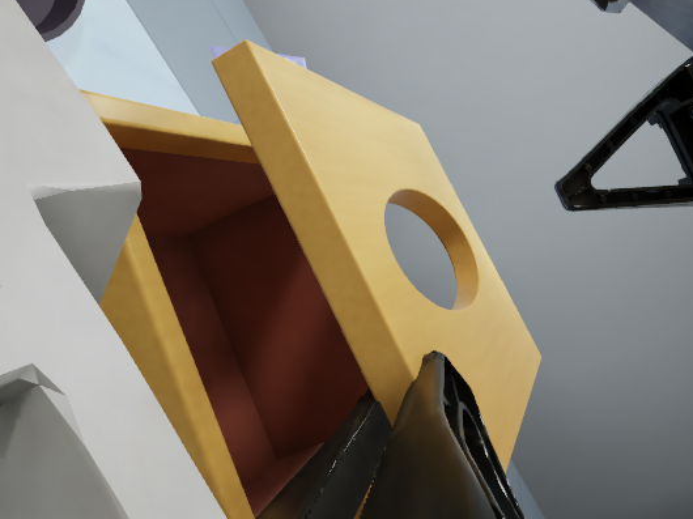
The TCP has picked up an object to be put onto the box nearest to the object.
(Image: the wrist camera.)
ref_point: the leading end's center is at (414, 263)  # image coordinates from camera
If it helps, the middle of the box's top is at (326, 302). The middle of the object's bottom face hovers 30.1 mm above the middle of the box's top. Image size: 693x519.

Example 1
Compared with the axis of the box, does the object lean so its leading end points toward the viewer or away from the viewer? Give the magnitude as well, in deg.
0 deg
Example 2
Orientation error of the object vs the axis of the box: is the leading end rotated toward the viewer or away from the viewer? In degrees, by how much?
0 deg
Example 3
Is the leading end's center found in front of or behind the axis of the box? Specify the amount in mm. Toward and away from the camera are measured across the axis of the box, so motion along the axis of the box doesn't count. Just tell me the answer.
0.0 mm
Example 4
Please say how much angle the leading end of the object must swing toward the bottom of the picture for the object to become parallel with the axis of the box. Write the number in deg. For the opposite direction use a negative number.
-4
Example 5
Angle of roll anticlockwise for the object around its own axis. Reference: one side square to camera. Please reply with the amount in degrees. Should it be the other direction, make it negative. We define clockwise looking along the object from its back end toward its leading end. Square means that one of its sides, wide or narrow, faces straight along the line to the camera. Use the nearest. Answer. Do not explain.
-2
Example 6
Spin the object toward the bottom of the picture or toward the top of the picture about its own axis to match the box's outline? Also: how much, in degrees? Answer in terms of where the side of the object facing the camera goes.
0 deg
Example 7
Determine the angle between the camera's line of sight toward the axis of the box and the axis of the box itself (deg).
67
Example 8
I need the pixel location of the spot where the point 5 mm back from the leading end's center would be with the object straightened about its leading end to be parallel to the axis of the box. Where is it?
(429, 256)
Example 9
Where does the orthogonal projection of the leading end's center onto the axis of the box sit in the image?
(414, 264)
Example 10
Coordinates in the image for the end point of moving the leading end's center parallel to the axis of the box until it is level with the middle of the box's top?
(326, 301)
